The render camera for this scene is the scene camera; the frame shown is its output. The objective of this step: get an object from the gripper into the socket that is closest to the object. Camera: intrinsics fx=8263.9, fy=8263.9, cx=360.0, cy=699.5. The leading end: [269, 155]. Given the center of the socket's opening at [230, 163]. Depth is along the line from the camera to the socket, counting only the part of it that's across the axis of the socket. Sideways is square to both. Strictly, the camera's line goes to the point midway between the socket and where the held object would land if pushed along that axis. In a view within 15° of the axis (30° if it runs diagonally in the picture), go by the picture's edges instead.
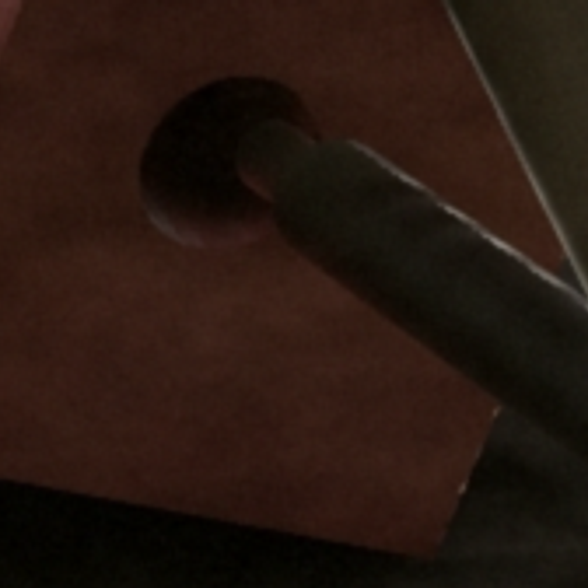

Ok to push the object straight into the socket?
Not yet. Tilt the object's back end 8 degrees to the left and 9 degrees further from the camera, pivoting on its leading end. Move the object 3 mm to the left and 2 mm further from the camera. Then push it straight in.
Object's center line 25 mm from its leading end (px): [390, 241]
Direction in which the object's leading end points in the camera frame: [-0.38, -0.32, 0.87]
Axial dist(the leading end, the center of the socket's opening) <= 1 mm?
No
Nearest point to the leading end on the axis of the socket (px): [255, 197]
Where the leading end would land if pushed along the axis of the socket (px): [244, 121]
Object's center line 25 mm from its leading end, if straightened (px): [379, 303]
